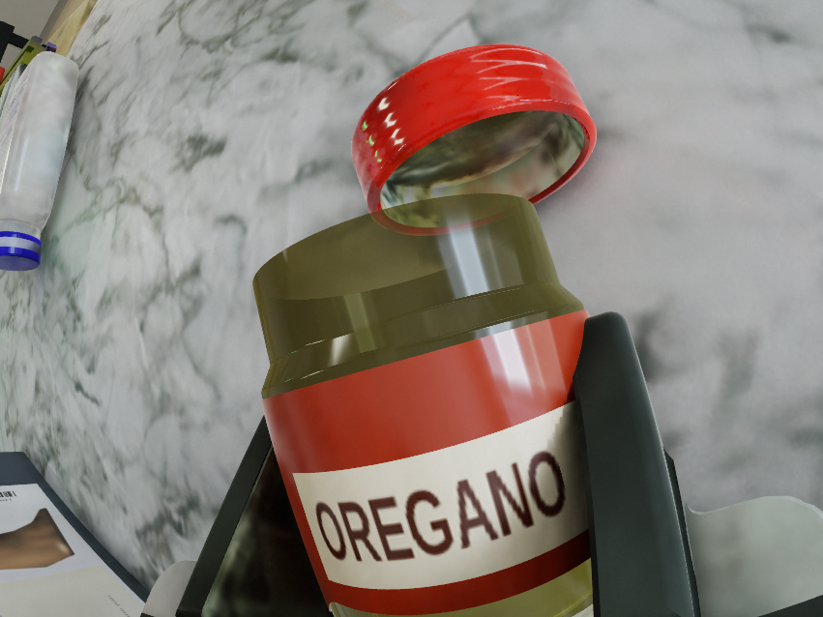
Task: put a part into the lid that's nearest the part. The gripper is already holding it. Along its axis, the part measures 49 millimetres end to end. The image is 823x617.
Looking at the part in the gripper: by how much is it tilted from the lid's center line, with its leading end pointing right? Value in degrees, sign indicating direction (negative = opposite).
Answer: 2
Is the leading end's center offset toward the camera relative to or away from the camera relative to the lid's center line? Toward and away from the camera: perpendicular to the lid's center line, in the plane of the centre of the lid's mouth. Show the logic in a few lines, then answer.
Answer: Leading end at [396, 255], lid at [486, 180]
Gap along the axis ≈ 14.2 mm
Pushed straight in, it lands at [371, 171]
Its miss has a component of 47.1 px toward the camera
Scale that way ≈ 2.87 px/mm
Offset = 47.1 / 2.87 = 16.4 mm
So: Toward
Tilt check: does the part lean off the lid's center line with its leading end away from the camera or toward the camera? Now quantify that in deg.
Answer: Toward, 6°
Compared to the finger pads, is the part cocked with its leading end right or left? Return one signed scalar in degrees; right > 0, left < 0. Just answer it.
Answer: 0
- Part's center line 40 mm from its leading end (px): [475, 531]
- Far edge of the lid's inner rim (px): [492, 221]
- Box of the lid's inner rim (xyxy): [378, 110, 590, 233]
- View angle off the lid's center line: 64°
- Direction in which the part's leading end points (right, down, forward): [-0.27, -0.95, 0.16]
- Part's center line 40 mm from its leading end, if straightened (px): [485, 538]
